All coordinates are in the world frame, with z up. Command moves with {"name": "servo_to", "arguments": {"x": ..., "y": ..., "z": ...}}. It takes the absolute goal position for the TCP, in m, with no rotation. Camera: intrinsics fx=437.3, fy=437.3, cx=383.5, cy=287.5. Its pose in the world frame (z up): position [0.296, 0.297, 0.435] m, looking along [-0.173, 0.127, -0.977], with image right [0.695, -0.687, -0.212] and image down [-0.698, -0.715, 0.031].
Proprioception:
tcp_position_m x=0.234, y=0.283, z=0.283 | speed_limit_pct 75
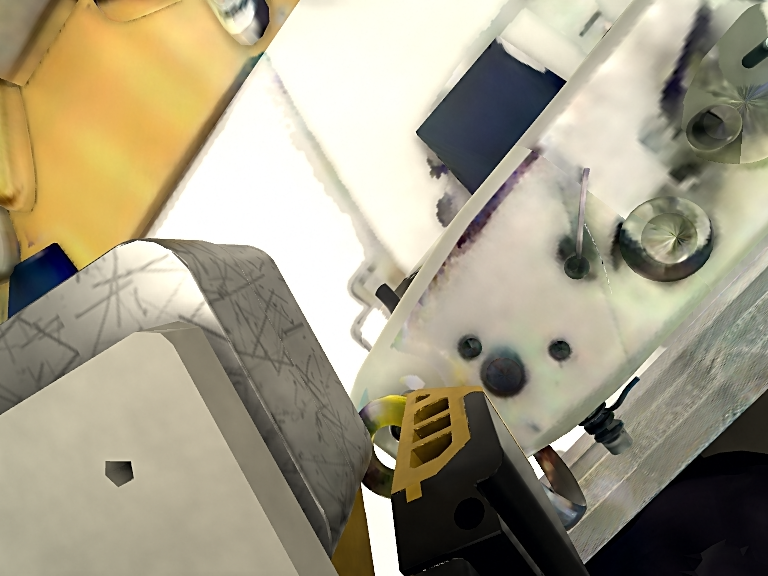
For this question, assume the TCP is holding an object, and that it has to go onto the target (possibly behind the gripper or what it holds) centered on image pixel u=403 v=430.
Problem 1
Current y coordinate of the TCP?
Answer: 0.283 m
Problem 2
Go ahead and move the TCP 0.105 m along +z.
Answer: {"name": "servo_to", "arguments": {"x": 0.234, "y": 0.283, "z": 0.388}}
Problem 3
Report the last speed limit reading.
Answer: 75%
